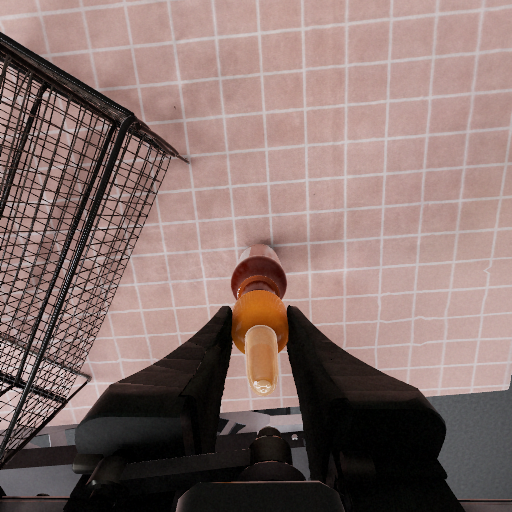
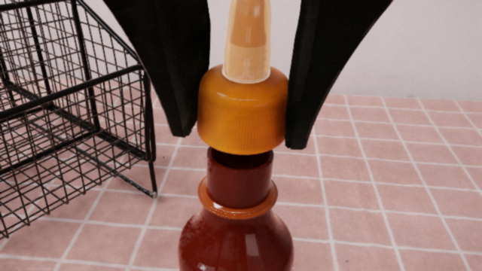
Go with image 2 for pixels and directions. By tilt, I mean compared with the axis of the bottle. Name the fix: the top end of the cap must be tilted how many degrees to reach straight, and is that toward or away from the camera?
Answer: 3 degrees away from the camera
